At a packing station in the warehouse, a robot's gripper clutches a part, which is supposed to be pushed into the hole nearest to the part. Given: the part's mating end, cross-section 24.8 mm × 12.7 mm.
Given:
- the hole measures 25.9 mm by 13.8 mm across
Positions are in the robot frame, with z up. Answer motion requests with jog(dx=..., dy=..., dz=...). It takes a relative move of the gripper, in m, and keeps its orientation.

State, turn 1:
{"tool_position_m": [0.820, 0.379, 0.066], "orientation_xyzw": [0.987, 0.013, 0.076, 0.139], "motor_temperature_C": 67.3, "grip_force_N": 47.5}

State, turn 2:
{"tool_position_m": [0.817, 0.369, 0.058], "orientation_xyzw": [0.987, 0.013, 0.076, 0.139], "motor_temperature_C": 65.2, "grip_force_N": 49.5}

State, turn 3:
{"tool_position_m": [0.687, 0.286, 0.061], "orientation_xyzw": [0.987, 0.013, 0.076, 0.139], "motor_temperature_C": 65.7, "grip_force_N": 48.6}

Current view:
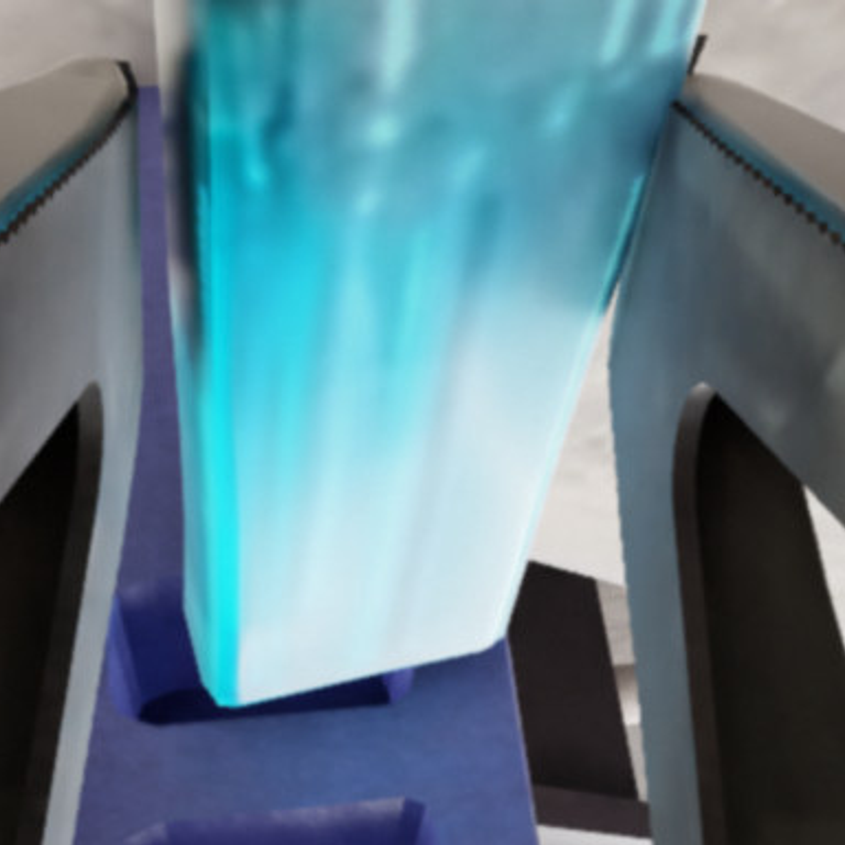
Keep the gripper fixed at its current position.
jog(dx=0.000, dy=0.000, dz=0.000)
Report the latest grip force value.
48.6 N
